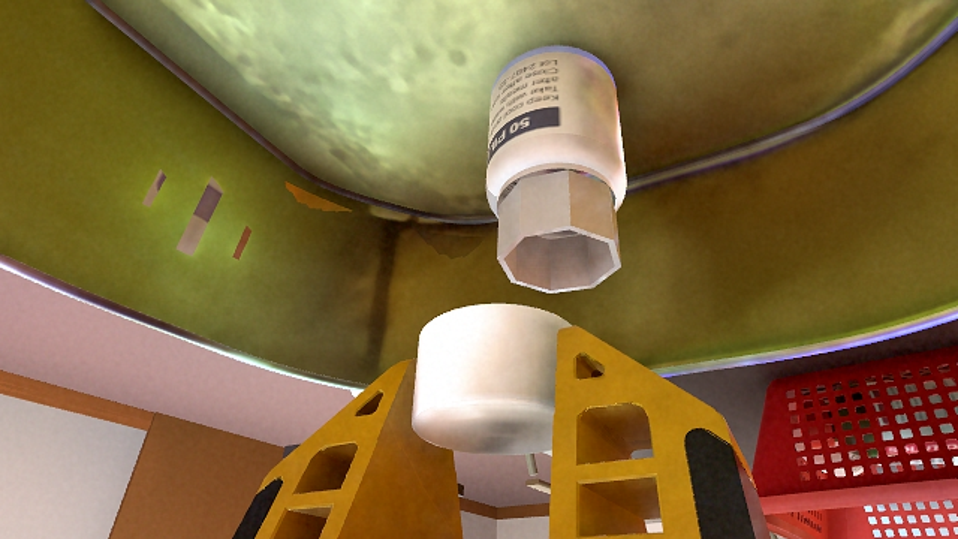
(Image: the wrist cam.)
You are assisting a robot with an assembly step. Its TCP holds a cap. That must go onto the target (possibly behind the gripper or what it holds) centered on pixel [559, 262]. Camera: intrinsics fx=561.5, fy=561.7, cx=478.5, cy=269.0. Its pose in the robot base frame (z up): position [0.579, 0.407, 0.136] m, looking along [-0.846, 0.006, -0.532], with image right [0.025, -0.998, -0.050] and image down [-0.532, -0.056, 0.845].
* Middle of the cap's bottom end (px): (499, 342)
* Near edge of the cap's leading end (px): (494, 302)
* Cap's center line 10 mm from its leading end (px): (498, 386)
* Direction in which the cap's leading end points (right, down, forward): [0.02, -0.83, 0.55]
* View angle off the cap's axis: 64°
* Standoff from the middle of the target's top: 2.12 cm
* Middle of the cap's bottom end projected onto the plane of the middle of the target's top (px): (501, 260)
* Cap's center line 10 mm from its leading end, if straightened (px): (497, 386)
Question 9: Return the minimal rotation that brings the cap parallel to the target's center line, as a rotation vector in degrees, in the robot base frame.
[-1, -1, 0]
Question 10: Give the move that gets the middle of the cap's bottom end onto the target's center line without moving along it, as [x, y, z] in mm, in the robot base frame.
[0.5, -13.6, 0.0]
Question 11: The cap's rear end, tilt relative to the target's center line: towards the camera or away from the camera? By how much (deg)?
1° towards
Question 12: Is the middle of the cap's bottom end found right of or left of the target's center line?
Left
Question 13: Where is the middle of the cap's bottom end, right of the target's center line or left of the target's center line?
Left
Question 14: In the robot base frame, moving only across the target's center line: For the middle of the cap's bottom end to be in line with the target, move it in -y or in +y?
-y
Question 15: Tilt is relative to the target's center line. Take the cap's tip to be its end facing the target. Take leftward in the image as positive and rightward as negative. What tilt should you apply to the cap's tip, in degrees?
-2°
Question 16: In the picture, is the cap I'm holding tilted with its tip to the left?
Yes
